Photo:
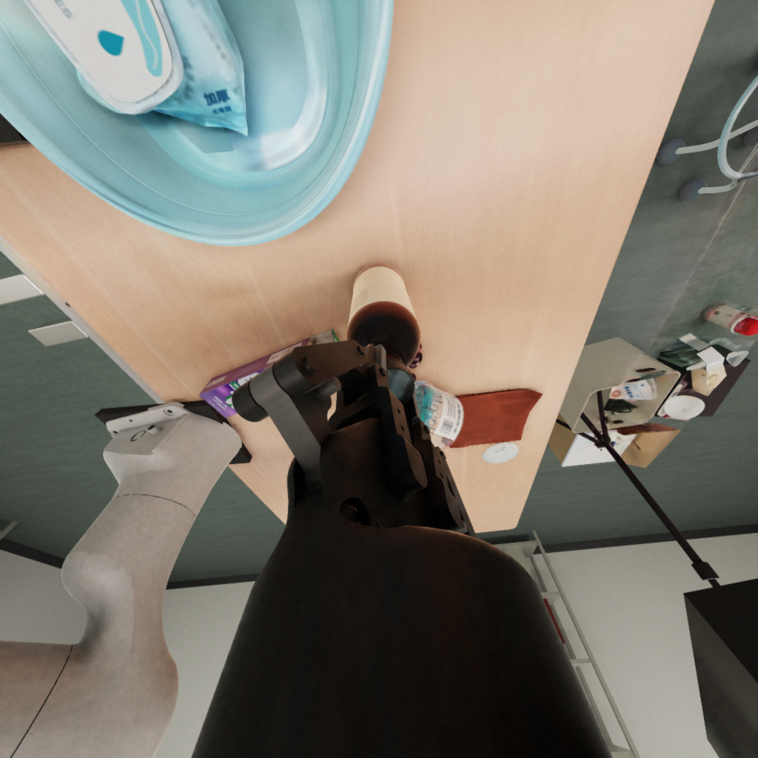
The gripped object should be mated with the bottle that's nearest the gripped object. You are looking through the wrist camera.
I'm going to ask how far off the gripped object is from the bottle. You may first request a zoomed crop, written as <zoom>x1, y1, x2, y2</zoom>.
<zoom>330, 320, 450, 440</zoom>
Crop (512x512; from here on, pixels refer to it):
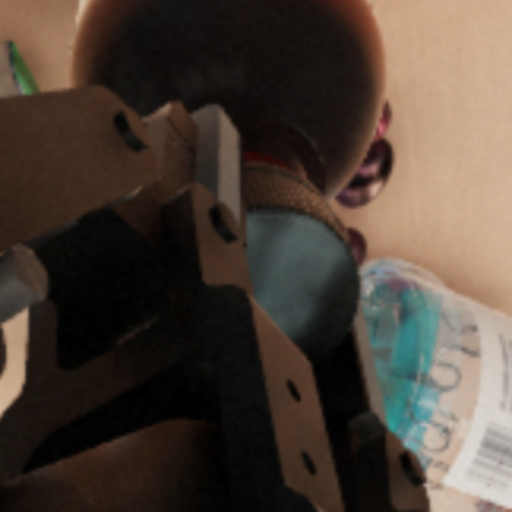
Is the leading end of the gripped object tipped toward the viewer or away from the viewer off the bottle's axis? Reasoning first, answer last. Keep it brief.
If it were straight, the gripped object would be seen about 39° from end-on
It's seen about 27° from end-on
Its back end leans 39 - 27 = 12° toward the viewer, so its leading end points away from the viewer
=> away
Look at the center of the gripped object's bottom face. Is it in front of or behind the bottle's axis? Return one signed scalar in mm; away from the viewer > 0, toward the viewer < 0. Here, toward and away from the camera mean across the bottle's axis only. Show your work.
Leading end at [243, 251], bottle at [237, 188]
Gap along the axis ≈ 24.7 mm
Pushed straight on, it lands at [236, 164]
Its miss has a component of 23.6 px toward the viewer
Scale that way ≈ 4.61 px/mm
Offset = 23.6 / 4.61 = 5.1 mm
=> -5.1
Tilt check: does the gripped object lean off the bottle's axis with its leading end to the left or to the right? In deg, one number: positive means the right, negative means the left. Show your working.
Leading end at [243, 251]
10 mm back along its center line: [253, 279]
If it were straight, that would be at [246, 292]
The difference has a component of 8.3 px to the right
At about 6.59 px/mm, that's 8.3 / 6.59 = 1.3 mm
Its back end leans asin(1.3 / 10) = 7° that way, so its leading end points to the left
=> -7
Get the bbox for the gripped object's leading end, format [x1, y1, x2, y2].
[147, 161, 337, 335]
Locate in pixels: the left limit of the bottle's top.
[148, 196]
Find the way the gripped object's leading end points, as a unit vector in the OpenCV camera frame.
[-0.13, -0.42, 0.90]
